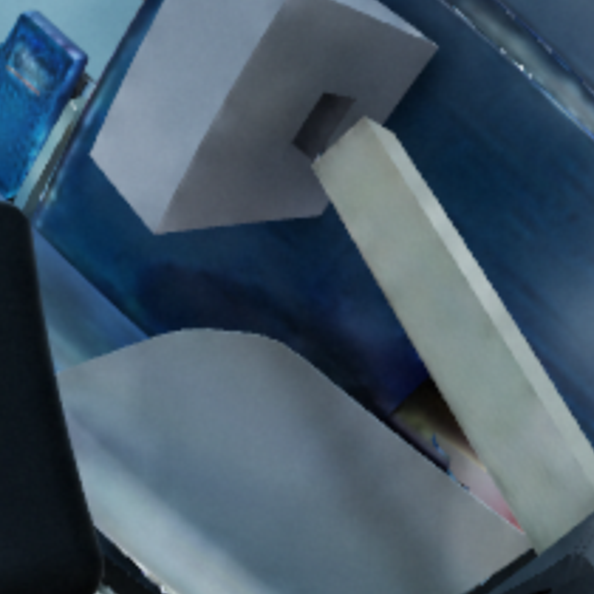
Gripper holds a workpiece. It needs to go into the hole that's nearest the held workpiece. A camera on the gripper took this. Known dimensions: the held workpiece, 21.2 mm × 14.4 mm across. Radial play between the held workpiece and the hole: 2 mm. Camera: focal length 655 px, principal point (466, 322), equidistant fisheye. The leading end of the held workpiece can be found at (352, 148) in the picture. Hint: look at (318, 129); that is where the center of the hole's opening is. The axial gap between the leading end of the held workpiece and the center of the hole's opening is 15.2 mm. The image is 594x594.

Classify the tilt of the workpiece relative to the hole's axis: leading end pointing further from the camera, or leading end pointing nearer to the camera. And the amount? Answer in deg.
further, 14°
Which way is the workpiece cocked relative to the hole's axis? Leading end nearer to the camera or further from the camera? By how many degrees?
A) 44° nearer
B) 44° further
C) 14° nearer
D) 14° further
D
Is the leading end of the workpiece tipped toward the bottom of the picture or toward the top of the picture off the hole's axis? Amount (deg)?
up, 13°
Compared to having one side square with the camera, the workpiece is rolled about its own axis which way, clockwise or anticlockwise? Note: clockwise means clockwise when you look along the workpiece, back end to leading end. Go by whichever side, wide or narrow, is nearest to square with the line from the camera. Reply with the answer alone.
anticlockwise
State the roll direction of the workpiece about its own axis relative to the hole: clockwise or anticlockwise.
clockwise
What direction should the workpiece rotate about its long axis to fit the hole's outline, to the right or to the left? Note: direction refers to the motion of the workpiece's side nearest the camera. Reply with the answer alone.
left
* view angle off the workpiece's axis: 51°
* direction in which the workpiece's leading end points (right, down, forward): [-0.49, -0.80, 0.35]
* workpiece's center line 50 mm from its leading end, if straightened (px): (478, 262)
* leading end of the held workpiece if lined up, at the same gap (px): (351, 159)
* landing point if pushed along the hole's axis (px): (318, 118)
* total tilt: 19°
